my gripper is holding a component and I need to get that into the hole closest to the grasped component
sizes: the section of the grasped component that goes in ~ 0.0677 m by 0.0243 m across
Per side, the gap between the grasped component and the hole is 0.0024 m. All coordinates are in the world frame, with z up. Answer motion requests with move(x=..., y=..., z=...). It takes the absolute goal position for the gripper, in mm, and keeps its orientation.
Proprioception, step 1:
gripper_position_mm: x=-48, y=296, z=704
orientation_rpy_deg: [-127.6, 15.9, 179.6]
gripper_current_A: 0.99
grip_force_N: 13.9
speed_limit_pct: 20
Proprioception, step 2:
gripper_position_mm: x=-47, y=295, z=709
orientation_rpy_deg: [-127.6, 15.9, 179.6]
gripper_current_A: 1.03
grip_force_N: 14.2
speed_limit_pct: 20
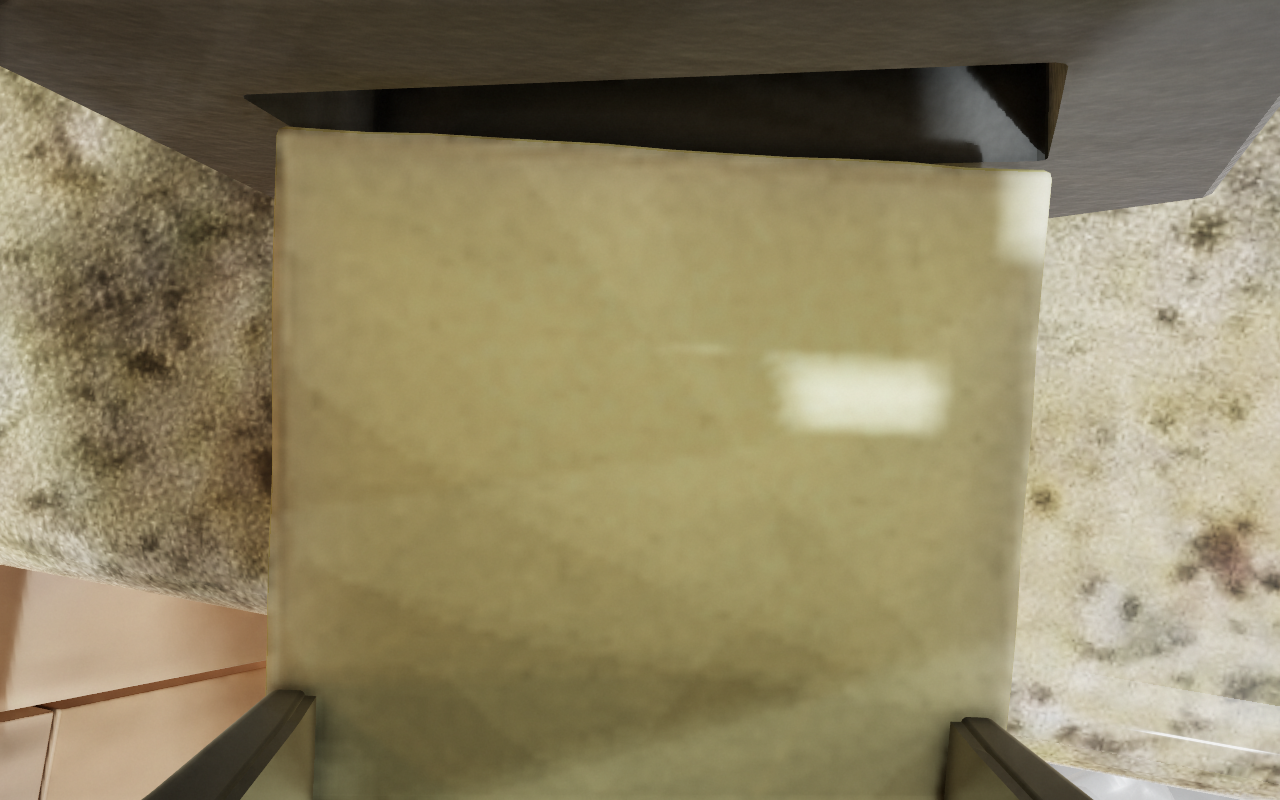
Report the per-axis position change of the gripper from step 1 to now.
x=1, y=-1, z=5
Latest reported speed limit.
20%
